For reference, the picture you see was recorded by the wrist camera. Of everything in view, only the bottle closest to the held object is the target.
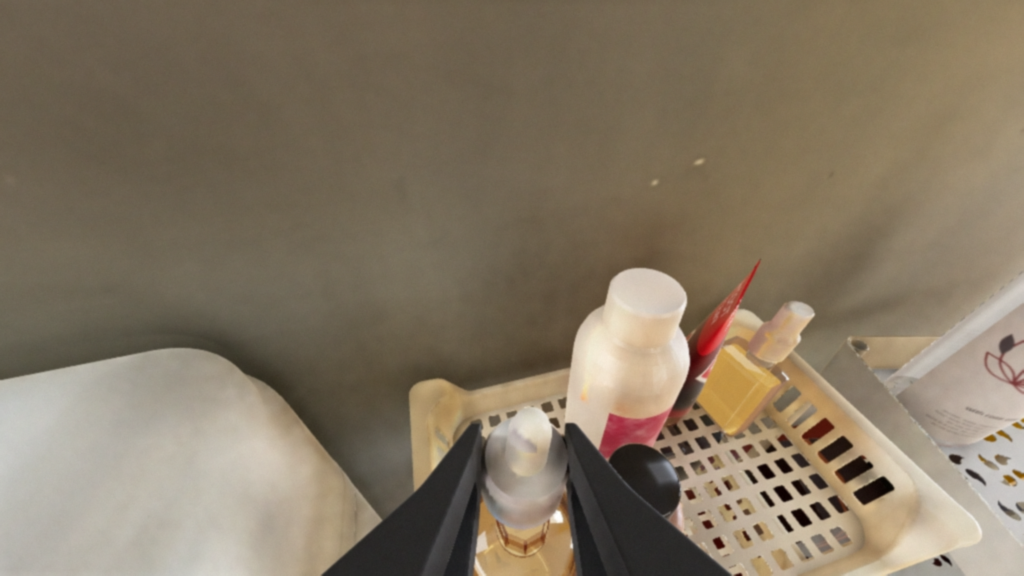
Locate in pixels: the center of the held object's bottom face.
[522, 481]
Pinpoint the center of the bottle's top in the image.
[522, 511]
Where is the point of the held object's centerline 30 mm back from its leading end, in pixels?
[522, 432]
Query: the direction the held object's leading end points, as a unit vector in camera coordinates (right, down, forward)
[0.02, 0.74, 0.67]
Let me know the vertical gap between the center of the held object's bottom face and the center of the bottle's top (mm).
32.2 mm
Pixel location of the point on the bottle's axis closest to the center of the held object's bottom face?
[522, 475]
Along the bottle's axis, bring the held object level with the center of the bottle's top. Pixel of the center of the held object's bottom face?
[522, 517]
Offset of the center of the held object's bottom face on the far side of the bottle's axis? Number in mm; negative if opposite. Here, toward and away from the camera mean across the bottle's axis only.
-1.7
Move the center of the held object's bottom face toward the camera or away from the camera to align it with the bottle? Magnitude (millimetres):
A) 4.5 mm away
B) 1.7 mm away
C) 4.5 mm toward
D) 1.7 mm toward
B
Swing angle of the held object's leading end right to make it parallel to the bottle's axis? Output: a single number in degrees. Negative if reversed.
0
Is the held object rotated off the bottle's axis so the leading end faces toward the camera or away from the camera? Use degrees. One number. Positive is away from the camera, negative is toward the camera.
1
